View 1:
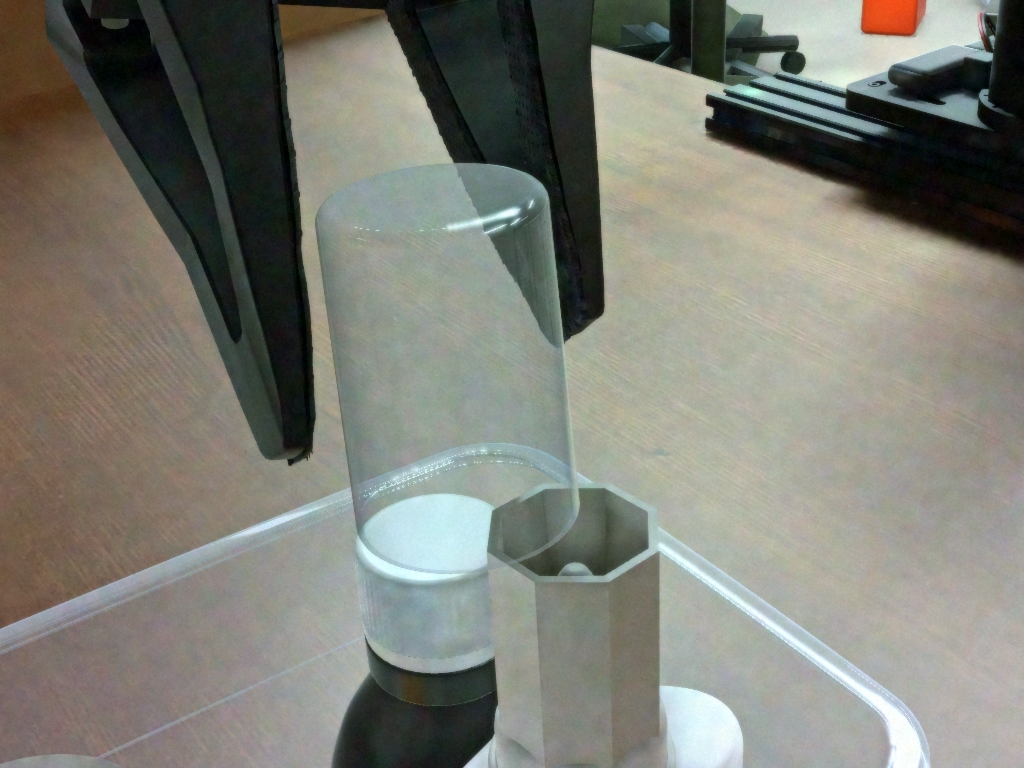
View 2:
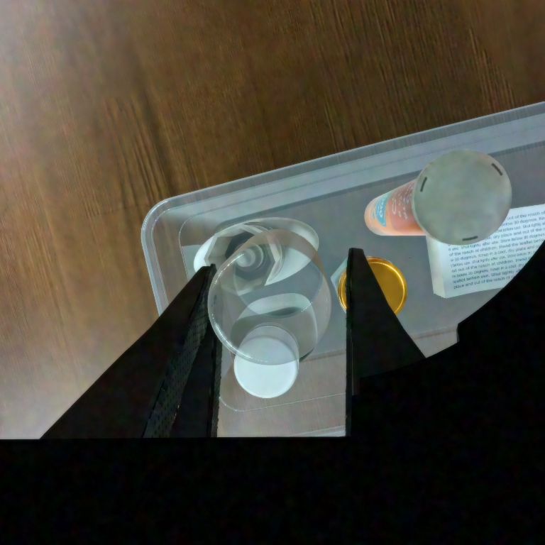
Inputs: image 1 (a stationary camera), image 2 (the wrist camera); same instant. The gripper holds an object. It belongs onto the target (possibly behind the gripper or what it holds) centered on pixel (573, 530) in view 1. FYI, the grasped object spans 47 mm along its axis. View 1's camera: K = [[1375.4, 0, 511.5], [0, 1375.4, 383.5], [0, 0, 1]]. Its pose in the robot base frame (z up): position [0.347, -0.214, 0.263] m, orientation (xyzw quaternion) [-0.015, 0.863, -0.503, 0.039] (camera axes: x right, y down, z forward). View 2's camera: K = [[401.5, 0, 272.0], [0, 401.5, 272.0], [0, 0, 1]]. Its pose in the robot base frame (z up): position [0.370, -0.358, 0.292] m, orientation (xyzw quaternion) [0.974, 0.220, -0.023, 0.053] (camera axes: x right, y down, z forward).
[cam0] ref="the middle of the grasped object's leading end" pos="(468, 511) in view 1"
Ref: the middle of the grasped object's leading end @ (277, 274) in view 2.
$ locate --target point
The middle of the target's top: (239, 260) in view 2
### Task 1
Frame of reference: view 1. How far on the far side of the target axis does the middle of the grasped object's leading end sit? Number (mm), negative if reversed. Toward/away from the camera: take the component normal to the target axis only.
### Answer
0
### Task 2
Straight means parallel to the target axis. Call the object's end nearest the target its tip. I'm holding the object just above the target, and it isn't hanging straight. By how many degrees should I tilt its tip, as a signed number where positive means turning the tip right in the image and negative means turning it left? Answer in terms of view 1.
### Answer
-1.9°
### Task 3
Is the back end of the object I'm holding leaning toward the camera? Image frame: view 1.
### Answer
No.
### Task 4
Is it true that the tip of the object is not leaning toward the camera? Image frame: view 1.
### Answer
No
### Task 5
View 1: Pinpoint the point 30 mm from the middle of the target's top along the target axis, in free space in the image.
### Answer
(566, 344)
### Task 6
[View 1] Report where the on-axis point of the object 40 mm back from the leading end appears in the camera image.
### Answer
(436, 245)
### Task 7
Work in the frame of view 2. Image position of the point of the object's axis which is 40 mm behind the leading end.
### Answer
(270, 301)
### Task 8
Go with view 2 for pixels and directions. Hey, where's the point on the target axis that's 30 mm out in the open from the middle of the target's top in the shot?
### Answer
(223, 266)
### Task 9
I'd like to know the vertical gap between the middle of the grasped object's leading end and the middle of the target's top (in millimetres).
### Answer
5 mm
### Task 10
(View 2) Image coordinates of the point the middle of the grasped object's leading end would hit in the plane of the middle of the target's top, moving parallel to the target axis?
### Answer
(278, 273)
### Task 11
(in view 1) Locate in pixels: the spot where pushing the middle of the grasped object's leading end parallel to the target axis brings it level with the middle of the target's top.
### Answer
(470, 538)
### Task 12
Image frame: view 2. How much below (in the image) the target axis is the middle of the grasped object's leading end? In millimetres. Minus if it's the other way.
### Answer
5
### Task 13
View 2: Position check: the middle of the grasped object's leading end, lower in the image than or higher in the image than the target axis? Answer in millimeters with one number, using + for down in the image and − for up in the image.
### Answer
5
